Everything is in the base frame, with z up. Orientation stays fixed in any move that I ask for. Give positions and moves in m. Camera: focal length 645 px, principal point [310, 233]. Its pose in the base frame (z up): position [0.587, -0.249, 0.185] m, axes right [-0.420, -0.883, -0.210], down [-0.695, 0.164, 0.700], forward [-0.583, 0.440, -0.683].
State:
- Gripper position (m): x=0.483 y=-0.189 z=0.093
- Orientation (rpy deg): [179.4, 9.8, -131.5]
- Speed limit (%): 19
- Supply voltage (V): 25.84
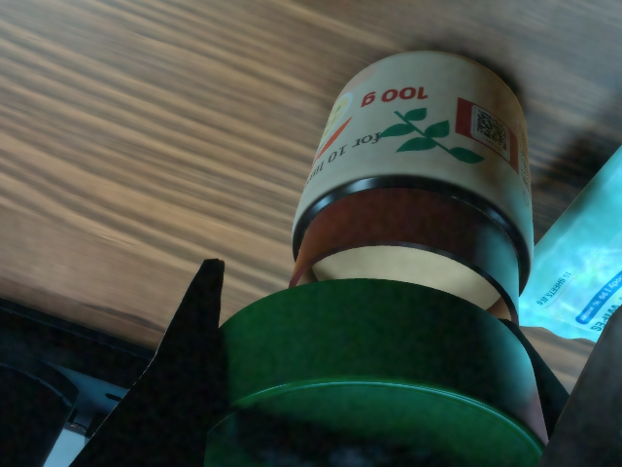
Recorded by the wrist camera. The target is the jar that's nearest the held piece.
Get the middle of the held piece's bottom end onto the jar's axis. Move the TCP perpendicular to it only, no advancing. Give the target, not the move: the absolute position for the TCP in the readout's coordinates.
x=0.465 y=-0.186 z=0.093
